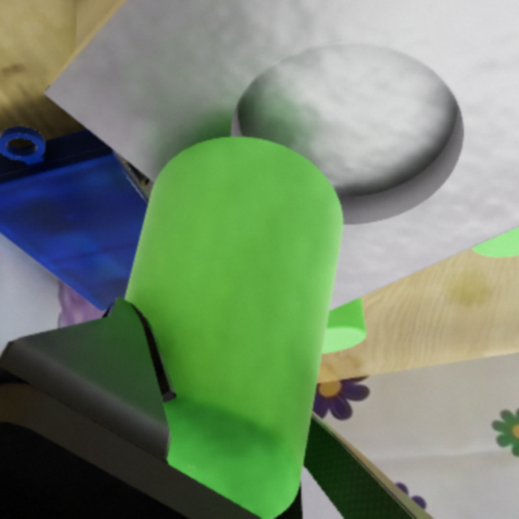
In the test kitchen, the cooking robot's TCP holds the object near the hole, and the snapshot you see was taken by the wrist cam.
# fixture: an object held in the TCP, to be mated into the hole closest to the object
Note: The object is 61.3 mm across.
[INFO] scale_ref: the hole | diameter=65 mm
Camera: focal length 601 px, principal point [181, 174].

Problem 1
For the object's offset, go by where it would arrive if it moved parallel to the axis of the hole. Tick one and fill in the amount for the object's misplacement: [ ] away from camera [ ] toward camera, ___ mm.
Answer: Away from camera, 28 mm
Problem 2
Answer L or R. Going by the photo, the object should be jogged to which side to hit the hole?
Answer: R
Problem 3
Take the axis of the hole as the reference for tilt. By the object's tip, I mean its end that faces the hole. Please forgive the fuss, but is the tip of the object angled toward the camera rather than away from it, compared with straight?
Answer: No
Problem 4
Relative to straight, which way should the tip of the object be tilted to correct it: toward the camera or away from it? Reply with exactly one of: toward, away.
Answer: toward
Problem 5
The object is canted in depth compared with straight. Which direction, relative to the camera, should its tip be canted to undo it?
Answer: Toward the camera
